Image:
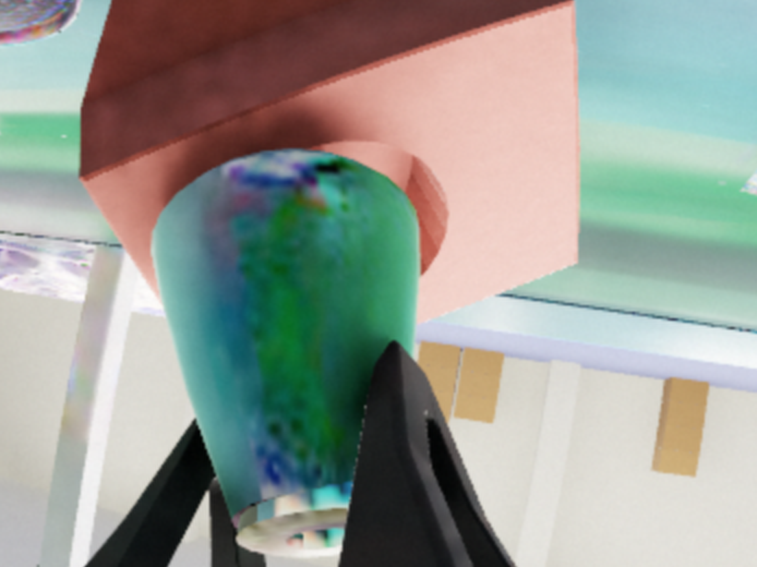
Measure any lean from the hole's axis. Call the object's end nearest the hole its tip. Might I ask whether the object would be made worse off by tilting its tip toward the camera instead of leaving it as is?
Yes
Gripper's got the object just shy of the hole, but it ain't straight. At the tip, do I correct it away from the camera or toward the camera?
Away
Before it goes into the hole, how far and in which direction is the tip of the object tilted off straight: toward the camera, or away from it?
6.3° toward the camera
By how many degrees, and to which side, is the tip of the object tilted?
10.4° to the right
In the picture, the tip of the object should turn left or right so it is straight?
left
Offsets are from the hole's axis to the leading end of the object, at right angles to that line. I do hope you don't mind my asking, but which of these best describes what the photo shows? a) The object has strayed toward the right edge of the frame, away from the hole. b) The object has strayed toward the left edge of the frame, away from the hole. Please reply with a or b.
b
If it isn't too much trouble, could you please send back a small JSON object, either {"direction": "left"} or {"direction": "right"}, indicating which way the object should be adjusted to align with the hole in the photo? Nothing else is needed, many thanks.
{"direction": "right"}
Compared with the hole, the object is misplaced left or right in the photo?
Left
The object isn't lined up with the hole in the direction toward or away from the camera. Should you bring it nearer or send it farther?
Farther
